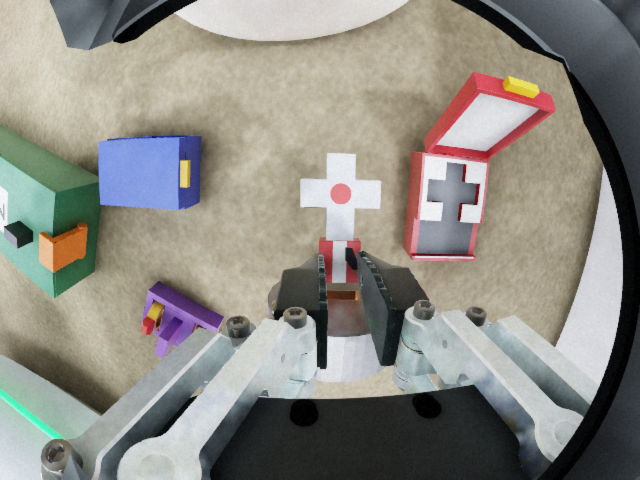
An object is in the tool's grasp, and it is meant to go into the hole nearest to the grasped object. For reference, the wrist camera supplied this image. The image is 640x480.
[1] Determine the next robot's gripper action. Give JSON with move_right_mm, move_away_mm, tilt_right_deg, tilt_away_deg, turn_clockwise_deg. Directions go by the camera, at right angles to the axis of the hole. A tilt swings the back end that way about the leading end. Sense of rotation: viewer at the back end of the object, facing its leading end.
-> {"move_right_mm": -0.3, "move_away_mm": 0.4, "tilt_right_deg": 1, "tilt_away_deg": -4, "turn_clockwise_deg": 0}
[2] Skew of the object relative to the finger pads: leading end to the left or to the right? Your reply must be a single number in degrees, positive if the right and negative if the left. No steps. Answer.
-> 0
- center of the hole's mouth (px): (337, 294)
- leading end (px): (338, 279)
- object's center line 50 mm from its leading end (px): (341, 167)
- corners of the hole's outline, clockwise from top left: (317, 290), (356, 291), (357, 299), (316, 298)
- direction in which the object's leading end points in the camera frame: [-0.01, 0.97, 0.24]
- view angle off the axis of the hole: 62°
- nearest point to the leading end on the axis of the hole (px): (337, 279)
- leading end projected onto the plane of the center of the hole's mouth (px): (337, 295)
